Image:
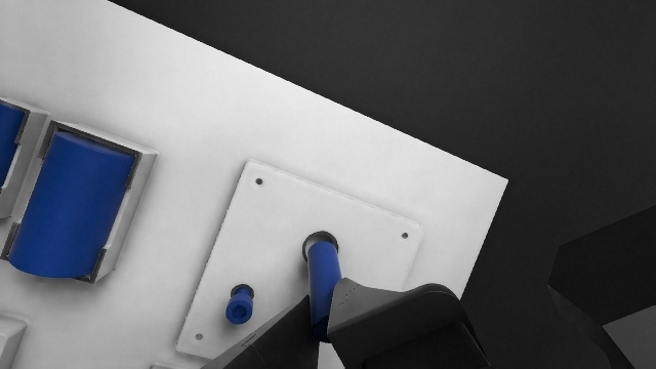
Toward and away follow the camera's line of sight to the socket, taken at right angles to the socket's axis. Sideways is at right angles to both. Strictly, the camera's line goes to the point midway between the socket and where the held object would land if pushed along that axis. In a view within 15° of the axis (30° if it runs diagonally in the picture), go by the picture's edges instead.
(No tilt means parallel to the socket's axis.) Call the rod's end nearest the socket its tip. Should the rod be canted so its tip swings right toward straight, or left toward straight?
Left
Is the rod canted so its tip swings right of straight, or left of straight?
Right
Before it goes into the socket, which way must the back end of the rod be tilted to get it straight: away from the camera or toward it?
The back end must be tilted 16° toward the camera.
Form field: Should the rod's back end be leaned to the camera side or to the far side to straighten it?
The back end should be leaned 16° to the camera side.
